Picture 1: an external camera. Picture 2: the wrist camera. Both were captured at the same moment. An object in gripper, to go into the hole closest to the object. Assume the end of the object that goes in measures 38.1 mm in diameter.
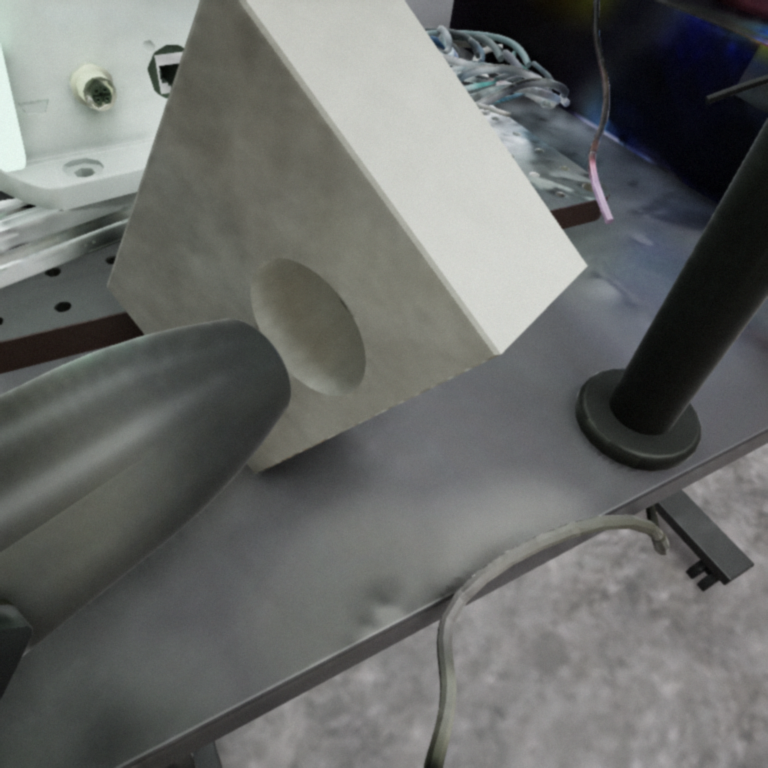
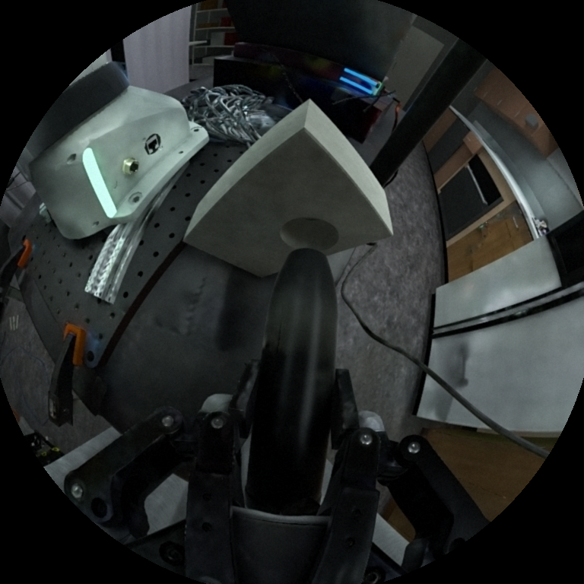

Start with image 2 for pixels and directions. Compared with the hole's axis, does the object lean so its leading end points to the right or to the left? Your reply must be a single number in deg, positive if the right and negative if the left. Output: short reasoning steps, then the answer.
Leading end at (307, 257)
50 mm back along its center line: (300, 338)
If it were straight, that would be at (299, 339)
The difference has a component of 1.4 px to the right
At about 1.86 px/mm, that's 1.4 / 1.86 = 0.8 mm
Its tail end leans asin(0.8 / 50) = 1° that way, so its leading end points to the left
=> -1
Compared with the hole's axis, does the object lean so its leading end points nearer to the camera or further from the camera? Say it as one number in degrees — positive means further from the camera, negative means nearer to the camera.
3
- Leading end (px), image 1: (256, 364)
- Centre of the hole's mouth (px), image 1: (305, 331)
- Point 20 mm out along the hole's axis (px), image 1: (245, 372)
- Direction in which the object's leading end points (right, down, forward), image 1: [0.60, -0.49, 0.63]
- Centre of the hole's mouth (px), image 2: (309, 236)
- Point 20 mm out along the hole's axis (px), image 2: (307, 262)
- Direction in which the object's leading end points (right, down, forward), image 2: [0.10, -0.92, 0.39]
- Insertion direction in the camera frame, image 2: [0.11, -0.94, 0.34]
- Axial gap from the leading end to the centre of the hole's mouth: 16.6 mm
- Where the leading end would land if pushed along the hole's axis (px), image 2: (309, 236)
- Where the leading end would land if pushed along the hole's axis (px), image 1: (305, 331)
